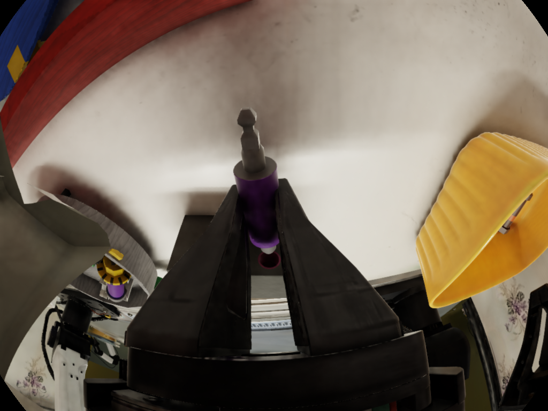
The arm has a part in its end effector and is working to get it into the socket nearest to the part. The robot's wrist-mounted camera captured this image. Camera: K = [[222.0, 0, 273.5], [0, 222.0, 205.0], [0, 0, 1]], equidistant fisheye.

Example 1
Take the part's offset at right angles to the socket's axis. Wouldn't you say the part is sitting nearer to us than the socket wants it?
No

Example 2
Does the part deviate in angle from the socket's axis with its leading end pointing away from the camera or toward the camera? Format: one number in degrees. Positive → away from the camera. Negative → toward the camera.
1

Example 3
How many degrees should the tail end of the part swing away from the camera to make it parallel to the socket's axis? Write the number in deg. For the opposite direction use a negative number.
1

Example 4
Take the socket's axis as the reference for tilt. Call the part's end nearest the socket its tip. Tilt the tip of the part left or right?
Left

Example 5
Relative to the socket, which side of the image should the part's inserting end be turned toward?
Left

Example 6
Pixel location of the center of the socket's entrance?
[269, 259]

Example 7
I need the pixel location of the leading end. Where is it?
[268, 249]

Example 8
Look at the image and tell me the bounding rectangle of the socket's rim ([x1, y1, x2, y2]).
[259, 251, 279, 267]

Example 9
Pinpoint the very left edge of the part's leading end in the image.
[262, 250]

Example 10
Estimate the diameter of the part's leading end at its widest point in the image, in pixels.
13 px

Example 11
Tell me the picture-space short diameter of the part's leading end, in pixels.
10 px

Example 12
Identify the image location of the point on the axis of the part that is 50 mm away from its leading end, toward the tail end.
[257, 182]

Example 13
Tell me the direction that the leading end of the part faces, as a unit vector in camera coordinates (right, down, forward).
[0.08, 0.72, 0.69]

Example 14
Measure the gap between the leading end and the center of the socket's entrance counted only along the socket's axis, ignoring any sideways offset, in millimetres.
6 mm

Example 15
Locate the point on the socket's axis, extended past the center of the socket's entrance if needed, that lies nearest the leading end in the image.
[269, 253]

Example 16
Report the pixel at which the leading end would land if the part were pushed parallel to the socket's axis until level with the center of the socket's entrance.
[268, 255]
